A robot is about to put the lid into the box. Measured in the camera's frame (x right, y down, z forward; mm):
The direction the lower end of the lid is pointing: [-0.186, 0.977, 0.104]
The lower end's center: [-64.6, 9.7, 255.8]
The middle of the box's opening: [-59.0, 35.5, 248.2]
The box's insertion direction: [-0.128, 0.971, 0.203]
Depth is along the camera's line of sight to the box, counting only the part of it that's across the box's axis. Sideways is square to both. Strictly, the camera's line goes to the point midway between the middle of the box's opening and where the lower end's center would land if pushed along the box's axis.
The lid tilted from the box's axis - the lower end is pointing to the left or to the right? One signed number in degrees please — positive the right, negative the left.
-4.5

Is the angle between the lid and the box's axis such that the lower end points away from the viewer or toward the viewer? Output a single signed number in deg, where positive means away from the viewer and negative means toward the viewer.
-4.8

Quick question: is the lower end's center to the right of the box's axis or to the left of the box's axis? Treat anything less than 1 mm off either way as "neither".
Left

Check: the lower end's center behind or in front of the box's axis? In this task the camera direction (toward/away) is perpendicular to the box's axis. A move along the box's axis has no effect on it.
Behind
